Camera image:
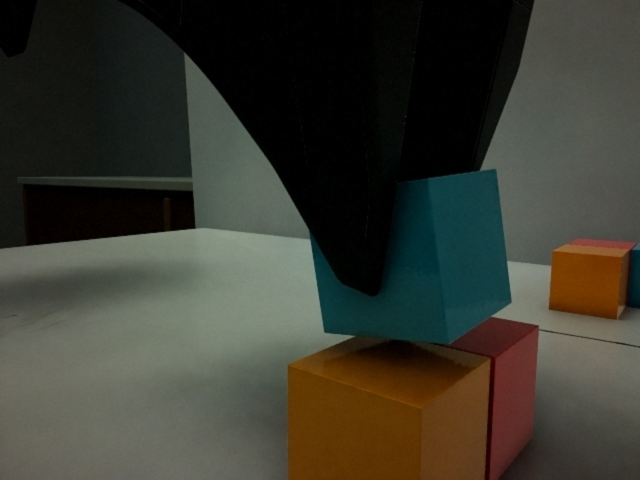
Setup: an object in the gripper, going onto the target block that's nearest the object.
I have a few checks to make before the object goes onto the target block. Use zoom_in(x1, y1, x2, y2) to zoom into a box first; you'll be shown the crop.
zoom_in(190, 90, 580, 480)
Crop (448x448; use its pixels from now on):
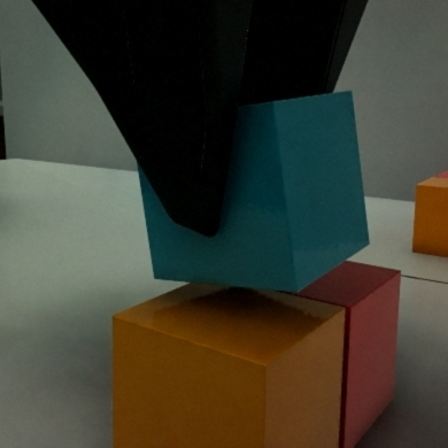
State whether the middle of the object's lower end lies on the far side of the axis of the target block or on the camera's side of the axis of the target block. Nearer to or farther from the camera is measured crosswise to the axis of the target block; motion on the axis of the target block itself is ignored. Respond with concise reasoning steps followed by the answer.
Bottom at [262, 262], target block at [230, 310]
Gap along the axis ≈ 8.4 mm
Pushed straight on, it lands at [261, 293]
Its miss has a component of 19.0 px away from the camera
Scale that way ≈ 1.4 px/mm
Offset = 19.0 / 1.4 = 13.6 mm
Final answer: Far side
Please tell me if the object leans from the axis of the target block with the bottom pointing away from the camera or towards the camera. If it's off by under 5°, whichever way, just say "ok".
ok
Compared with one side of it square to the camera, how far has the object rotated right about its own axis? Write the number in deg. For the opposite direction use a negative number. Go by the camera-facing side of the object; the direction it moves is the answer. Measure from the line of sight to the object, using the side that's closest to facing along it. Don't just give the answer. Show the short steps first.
Across its bottom, its midline runs from [200, 258] to [337, 266]
Square to the camera, that would run from [185, 269] to [343, 253]
So it's rolled about 32° left
Final answer: -32
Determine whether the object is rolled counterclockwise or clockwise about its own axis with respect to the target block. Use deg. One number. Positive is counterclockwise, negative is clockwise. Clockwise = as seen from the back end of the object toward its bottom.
-2
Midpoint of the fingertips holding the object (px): [237, 211]
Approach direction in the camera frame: [0.00, 0.99, 0.13]
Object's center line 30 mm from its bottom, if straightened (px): [266, 144]
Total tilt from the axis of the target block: 9°
